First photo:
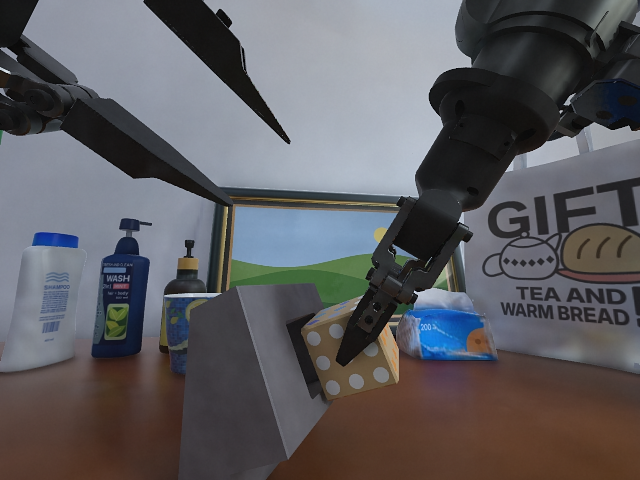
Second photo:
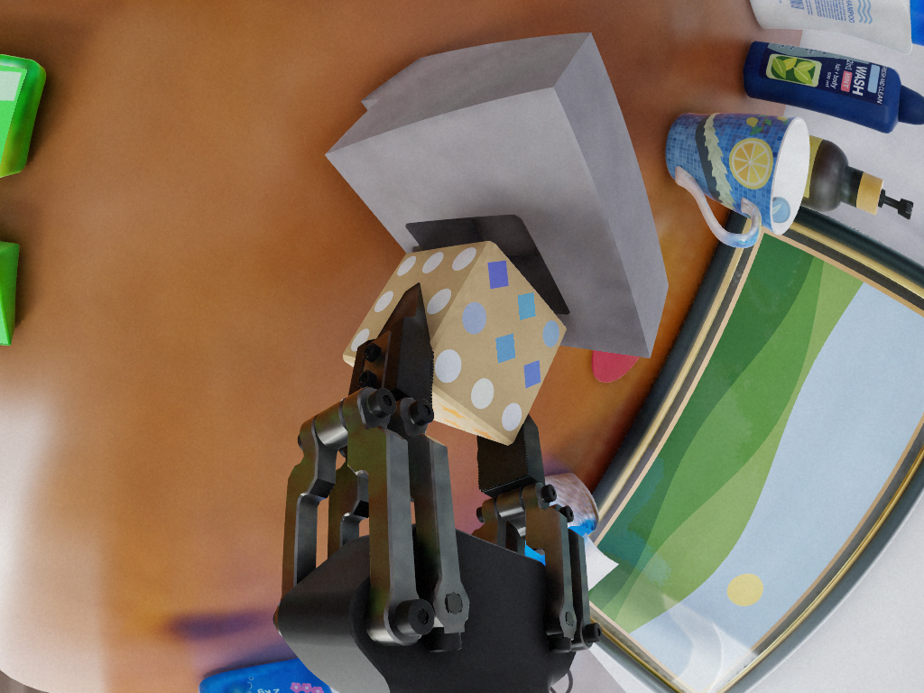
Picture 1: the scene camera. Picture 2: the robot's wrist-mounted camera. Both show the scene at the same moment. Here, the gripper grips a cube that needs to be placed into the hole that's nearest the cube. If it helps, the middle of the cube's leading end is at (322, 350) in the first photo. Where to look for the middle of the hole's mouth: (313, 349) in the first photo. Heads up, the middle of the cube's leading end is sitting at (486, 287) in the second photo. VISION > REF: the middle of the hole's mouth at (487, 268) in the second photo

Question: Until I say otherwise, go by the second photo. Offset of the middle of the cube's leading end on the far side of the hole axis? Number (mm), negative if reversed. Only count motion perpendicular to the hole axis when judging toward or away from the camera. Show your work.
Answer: The second photo: leading end at (486, 287), hole at (487, 268)
The first photo: leading end at (322, 350), hole at (313, 349)
Let g be the gap along the axis, d the offset away from the second photo's camera, and s the offset to the right in the second photo
s ≈ 2.9 mm
In the second photo it looks 7.2 mm out along the axis: 0.85 g + 0.53 d - 0.01 s = 7.2
In the first photo it looks 3.2 mm across the axis (down is positive): 0.63 d - 0.77 s = 3.2
Solving: g = 3.1 mm, d = 8.6 mm
Answer: 8.6

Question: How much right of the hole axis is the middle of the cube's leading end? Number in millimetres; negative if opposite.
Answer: 2.9

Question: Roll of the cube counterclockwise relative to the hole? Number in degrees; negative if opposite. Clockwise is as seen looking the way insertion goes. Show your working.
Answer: Across its leading end, its midline runs from (444, 244) to (521, 324)
Matched to the hole, that would run from (452, 244) to (513, 323)
So it's rolled about 10° counterclockwise
Answer: 10

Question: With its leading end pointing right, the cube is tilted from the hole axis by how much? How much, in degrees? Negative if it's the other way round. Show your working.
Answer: Leading end at (486, 287)
30 mm back along its center line: (451, 350)
If it were straight, that would be at (453, 349)
The difference has a component of 1.4 px left
At about 2.64 px/mm, that's 1.4 / 2.64 = 0.5 mm
Its rear end leans asin(0.5 / 30) = 1° that way, so its leading end points right
Answer: 1

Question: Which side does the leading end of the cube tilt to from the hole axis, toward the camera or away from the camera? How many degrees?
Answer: 4 degrees toward

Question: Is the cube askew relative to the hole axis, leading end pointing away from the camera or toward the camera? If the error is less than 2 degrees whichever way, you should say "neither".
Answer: toward
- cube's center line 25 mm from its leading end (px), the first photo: (351, 341)
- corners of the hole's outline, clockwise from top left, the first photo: (284, 321), (314, 312), (337, 373), (311, 400)
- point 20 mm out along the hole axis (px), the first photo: (335, 341)
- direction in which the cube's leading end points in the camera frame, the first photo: [-0.88, 0.39, 0.27]
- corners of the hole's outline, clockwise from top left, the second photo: (402, 223), (518, 213), (571, 315), (467, 305)
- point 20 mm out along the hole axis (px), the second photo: (466, 308)
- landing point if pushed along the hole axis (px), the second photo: (489, 281)
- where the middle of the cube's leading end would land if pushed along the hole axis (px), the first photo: (319, 351)

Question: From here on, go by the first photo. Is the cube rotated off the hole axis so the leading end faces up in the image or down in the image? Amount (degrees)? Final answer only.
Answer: 3 degrees up

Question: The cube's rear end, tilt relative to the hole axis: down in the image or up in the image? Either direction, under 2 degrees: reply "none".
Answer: down
